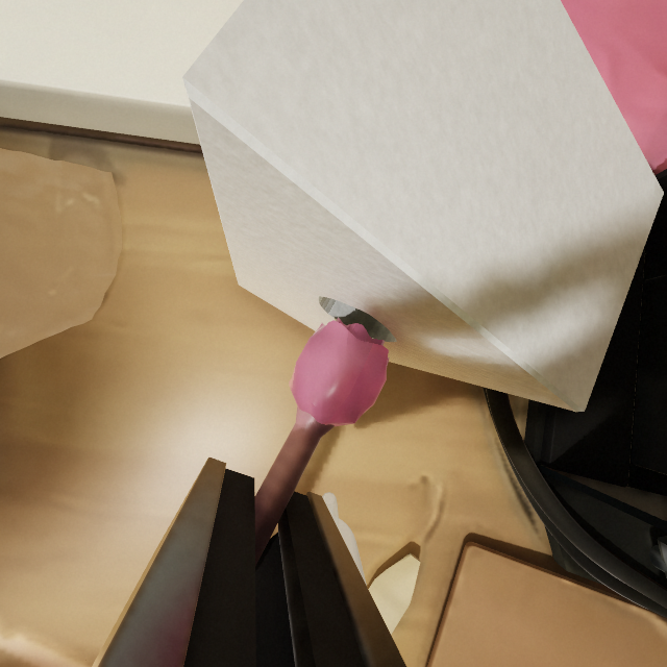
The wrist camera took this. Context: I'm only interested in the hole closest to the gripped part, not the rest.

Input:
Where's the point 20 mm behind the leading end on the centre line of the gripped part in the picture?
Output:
[321, 405]
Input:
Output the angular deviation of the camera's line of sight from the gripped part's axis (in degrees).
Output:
79
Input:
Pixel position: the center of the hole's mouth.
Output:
[355, 321]
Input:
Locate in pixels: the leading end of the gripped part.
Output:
[360, 330]
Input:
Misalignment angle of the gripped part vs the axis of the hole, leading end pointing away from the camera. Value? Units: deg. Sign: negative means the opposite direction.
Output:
-1
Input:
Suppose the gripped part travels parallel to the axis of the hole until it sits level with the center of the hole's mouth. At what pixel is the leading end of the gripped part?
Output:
[363, 325]
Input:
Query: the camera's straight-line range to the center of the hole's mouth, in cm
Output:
5.7 cm
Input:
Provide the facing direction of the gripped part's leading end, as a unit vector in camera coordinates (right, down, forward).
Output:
[0.47, -0.87, 0.13]
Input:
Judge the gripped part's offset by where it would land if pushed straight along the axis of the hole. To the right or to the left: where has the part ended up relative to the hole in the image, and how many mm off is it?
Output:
To the right, 2.2 mm
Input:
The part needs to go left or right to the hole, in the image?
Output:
Left
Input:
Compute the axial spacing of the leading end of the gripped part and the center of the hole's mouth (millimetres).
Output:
1.4
